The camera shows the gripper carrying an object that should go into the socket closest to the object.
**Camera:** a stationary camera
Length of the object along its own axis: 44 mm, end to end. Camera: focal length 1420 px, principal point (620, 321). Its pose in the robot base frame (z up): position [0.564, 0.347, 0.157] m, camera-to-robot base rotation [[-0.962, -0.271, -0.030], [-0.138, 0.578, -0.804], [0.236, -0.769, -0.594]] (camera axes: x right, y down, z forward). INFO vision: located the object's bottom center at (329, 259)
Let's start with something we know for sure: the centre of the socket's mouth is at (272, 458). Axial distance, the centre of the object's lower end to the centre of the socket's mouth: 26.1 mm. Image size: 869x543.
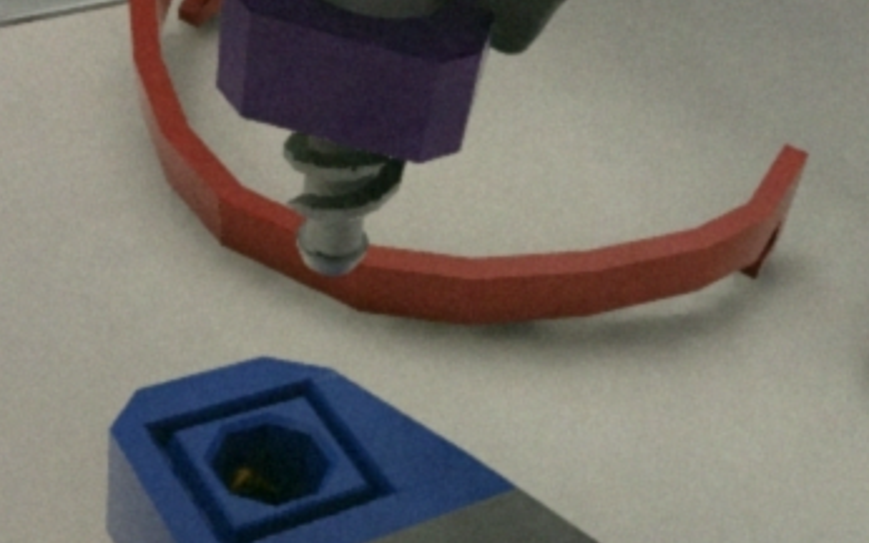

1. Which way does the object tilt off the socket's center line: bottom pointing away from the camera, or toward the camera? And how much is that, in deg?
Away, 7°
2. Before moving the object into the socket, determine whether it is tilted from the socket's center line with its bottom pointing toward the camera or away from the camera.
Away
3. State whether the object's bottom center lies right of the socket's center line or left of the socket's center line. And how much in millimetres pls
Right, 3.1 mm
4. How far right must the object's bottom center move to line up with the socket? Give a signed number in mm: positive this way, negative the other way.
-3.1
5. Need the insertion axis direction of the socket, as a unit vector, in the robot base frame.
[0.00, 0.00, -1.00]
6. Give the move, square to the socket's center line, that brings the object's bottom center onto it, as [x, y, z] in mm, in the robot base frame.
[2.5, 2.9, 0.0]
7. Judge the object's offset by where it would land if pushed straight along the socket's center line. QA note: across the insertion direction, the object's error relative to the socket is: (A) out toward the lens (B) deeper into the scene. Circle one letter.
B
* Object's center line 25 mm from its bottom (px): (361, 56)
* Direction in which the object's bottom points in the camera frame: [-0.25, 0.68, 0.69]
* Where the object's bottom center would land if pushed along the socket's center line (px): (302, 447)
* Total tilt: 7°
